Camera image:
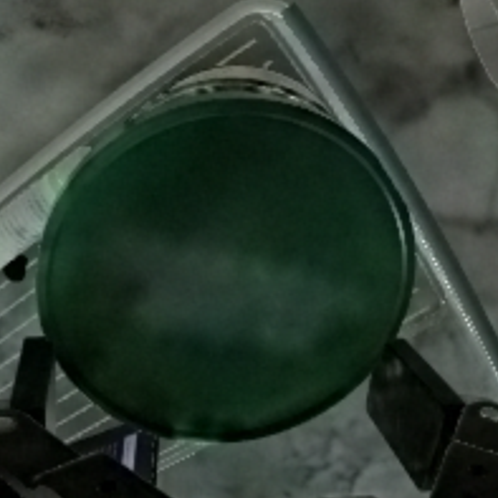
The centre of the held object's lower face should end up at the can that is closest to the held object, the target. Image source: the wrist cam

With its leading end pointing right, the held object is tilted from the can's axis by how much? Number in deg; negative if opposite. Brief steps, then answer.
Leading end at [229, 281]
10 mm back along its center line: [236, 303]
If it were straight, that would be at [227, 299]
The difference has a component of 10.2 px right
At about 4.66 px/mm, that's 10.2 / 4.66 = 2.2 mm
Its rear end leans asin(2.2 / 10) = 13° that way, so its leading end points left
Final answer: -13

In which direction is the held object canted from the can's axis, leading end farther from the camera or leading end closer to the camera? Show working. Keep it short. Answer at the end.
Leading end at [229, 281]
10 mm back along its center line: [236, 303]
If it were straight, that would be at [227, 299]
The difference has a component of 3.6 px farther from the camera
At about 4.26 px/mm, that's 3.6 / 4.26 = 0.8 mm
Its rear end leans asin(0.8 / 10) = 5° that way, so its leading end points closer to the camera
Final answer: closer

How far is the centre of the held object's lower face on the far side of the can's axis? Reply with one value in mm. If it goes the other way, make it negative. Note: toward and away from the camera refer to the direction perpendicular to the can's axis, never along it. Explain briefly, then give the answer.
Leading end at [229, 281], can at [234, 227]
Gap along the axis ≈ 45.4 mm
Pushed straight on, it lands at [235, 221]
Its miss has a component of 5.6 px closer to the camera
Scale that way ≈ 3.29 px/mm
Offset = 5.6 / 3.29 = 1.7 mm
Final answer: -1.7
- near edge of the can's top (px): [248, 76]
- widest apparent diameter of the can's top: 296 px
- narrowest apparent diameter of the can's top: 279 px
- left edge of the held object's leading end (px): [34, 280]
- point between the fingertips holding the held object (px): [212, 354]
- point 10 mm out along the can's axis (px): [233, 238]
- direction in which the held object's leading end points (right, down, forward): [-0.04, -0.57, 0.82]
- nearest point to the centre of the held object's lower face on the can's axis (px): [227, 288]
